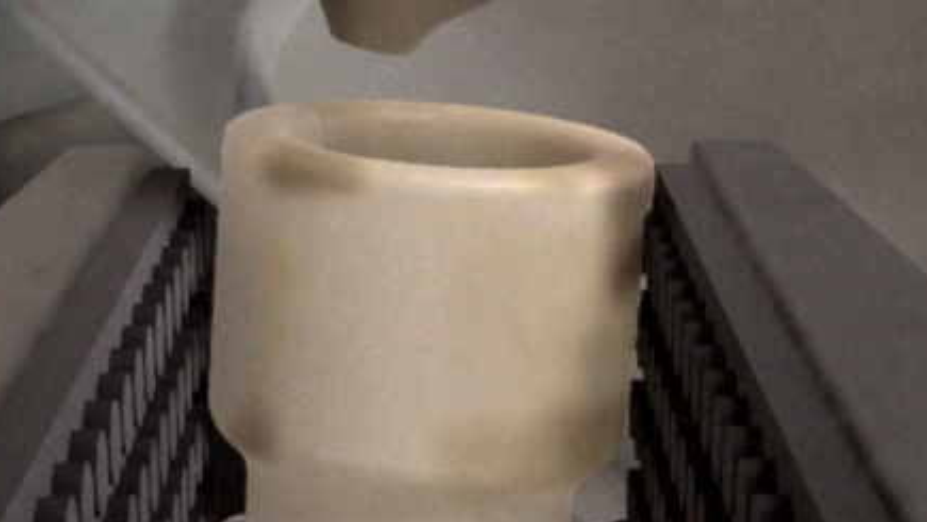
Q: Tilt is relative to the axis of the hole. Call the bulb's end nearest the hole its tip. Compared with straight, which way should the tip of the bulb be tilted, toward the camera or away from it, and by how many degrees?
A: Toward the camera, 4°
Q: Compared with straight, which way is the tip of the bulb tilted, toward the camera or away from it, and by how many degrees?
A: Away from the camera, 4°
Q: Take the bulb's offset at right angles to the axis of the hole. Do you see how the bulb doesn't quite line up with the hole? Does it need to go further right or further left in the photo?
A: It needs to go further right.
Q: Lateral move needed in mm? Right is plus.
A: 3.7 mm
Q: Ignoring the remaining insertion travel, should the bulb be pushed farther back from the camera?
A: Yes.
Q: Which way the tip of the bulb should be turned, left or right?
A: It should be turned to the right.
